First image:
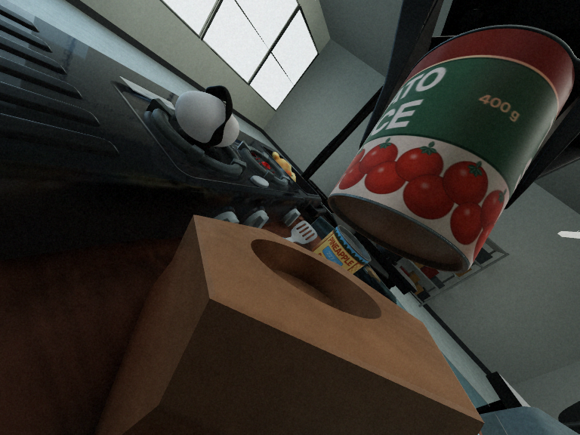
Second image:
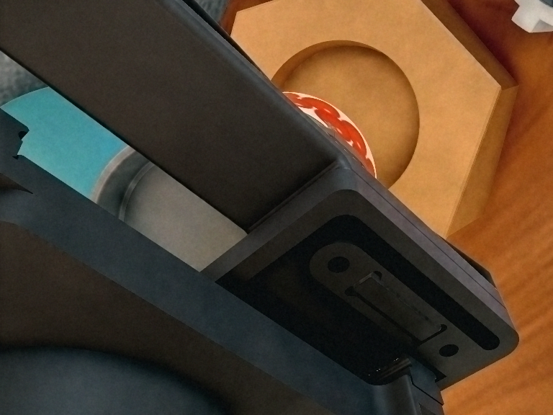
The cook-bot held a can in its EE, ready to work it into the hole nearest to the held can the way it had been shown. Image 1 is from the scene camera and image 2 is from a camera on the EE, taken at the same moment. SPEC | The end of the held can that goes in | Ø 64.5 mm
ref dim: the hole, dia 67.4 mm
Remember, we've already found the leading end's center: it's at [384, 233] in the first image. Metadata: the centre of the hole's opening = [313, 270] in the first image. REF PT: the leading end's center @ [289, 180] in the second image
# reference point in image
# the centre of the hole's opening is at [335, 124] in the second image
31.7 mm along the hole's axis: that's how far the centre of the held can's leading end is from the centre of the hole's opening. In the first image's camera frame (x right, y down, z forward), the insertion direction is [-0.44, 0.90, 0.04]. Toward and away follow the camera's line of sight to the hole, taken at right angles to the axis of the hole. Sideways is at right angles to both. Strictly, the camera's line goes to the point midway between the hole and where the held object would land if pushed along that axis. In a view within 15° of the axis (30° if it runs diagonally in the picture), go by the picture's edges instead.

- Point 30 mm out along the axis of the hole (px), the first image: [340, 216]
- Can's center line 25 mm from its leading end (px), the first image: [410, 191]
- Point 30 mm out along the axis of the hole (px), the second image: [314, 123]
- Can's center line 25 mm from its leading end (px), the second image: [269, 197]
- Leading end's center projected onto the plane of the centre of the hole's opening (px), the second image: [314, 174]
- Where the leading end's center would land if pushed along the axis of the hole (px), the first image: [354, 291]

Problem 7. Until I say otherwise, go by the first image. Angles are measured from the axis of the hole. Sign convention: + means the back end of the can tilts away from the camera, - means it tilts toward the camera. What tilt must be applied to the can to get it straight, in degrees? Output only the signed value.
-8

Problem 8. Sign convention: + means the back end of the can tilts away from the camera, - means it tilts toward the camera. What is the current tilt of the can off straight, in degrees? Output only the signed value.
+8

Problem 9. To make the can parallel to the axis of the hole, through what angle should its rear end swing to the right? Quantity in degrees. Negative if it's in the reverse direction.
-5
